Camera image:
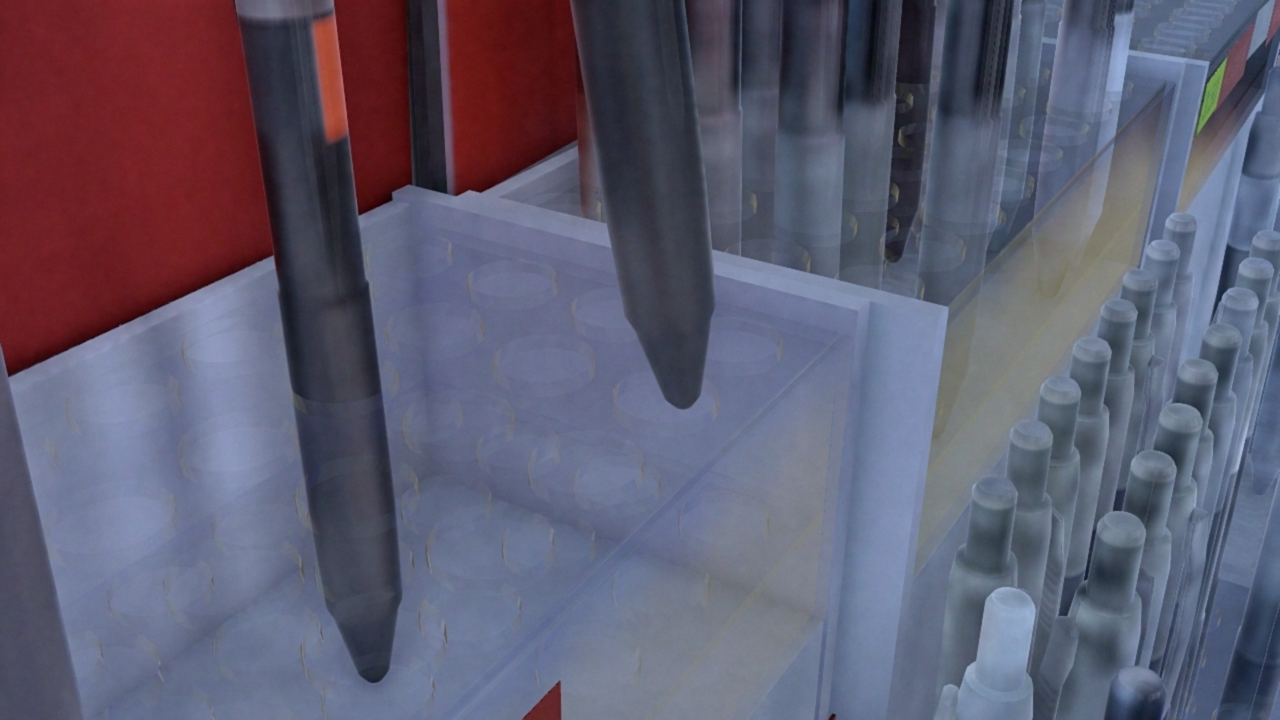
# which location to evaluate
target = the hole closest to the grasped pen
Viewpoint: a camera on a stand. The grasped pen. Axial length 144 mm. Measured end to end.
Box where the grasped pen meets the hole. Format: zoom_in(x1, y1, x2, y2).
zoom_in(420, 160, 860, 600)
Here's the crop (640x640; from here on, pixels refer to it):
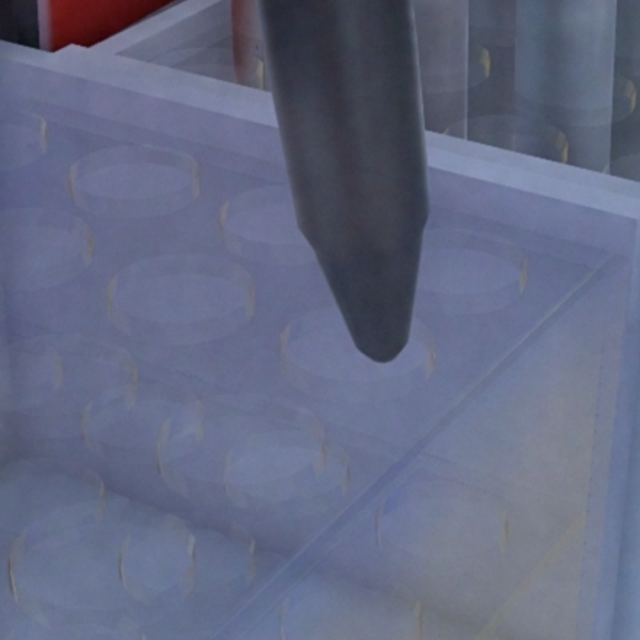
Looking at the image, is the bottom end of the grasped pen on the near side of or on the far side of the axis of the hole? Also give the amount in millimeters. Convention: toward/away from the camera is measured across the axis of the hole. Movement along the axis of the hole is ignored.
near side, 5.3 mm
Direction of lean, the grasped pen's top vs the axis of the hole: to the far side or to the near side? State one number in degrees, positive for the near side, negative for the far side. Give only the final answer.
7
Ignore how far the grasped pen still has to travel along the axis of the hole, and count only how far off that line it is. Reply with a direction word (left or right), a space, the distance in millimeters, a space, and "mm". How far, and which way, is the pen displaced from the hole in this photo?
right 2.1 mm
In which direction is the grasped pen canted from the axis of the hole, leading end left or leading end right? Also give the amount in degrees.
right, 9°
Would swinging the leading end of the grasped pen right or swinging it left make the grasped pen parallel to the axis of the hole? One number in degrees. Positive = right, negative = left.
-9
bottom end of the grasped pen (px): (383, 353)
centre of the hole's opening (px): (357, 342)
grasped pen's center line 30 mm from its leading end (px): (336, 15)
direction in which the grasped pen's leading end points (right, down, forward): [0.13, 0.80, 0.58]
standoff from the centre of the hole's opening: 2.2 mm
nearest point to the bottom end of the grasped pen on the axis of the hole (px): (358, 319)
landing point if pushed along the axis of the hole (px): (382, 377)
